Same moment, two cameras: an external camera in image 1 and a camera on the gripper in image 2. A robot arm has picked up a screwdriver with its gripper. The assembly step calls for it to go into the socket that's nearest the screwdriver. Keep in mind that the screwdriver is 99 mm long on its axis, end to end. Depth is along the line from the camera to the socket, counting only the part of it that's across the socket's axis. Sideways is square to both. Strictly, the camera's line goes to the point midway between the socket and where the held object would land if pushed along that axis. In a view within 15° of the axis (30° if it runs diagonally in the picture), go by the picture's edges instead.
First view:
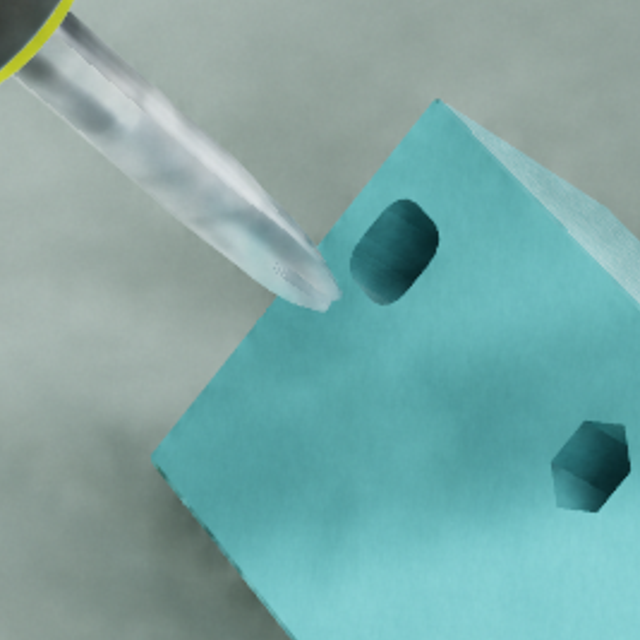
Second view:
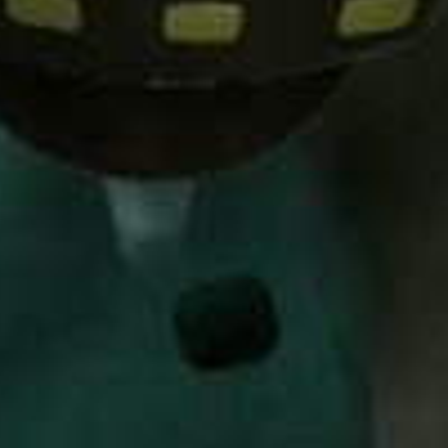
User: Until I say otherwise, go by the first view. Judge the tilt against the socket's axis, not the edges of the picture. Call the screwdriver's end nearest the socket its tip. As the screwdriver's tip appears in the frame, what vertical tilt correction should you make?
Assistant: Tip tilted up
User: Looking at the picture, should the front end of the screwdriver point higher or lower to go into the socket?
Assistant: higher
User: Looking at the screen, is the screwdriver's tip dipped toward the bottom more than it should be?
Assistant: Yes
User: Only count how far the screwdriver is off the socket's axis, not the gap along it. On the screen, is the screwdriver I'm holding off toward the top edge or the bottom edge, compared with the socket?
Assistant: bottom
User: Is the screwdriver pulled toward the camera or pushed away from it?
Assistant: pulled
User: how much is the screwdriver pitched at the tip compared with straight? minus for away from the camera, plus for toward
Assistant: +7°
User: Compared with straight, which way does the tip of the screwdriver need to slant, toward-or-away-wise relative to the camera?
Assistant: Away from the camera
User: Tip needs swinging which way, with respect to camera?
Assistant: Away from the camera.
